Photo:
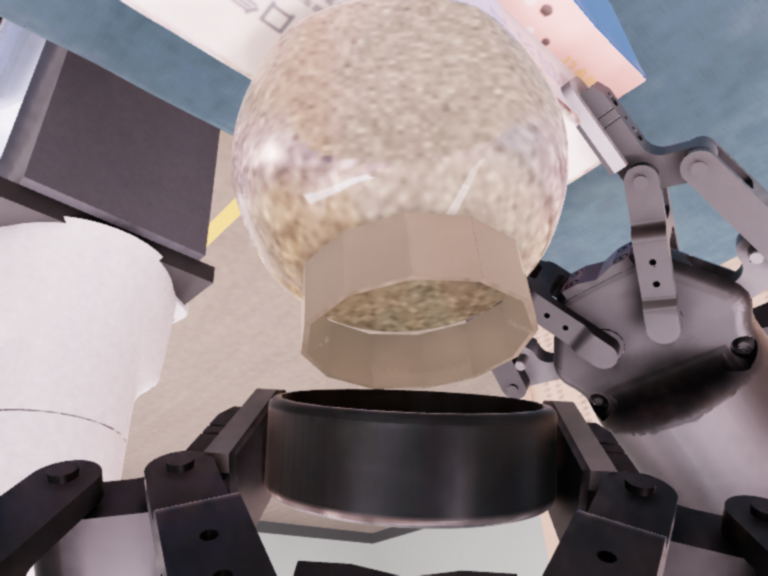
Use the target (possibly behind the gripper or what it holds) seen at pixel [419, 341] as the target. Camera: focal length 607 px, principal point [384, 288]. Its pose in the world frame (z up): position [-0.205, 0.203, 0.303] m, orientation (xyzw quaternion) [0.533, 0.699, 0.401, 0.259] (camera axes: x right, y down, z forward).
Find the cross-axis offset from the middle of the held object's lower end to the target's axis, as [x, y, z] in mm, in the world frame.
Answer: [-0.8, 3.1, 0.0]
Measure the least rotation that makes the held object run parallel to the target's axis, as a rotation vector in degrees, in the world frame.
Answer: [3, -28, 0]
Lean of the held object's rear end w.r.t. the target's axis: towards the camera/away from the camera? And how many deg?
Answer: Away, 26.9°
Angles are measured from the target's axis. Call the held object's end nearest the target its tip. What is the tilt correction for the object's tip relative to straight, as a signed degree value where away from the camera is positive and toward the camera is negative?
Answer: +26.9°
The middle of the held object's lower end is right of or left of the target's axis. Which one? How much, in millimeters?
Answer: Left, 3.2 mm
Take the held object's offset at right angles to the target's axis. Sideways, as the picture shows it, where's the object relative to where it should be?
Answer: Too far left
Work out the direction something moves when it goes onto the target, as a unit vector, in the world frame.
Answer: [0.00, 0.00, -1.00]
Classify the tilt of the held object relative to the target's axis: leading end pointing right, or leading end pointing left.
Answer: Right
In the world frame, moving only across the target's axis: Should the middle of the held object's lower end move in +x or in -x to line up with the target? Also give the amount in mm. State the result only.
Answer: -x, 0.8 mm
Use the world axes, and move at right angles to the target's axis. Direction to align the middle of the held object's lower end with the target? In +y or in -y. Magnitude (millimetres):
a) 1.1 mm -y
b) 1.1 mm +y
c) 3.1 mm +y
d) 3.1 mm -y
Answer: c
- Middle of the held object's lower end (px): [411, 399]
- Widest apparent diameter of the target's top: 238 px
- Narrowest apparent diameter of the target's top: 112 px
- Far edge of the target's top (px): [423, 389]
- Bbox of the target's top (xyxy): [301, 276, 538, 389]
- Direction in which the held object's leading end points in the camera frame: [0.04, -0.99, 0.10]
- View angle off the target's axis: 62.4°
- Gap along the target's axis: 15.0 mm
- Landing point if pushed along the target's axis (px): [406, 342]
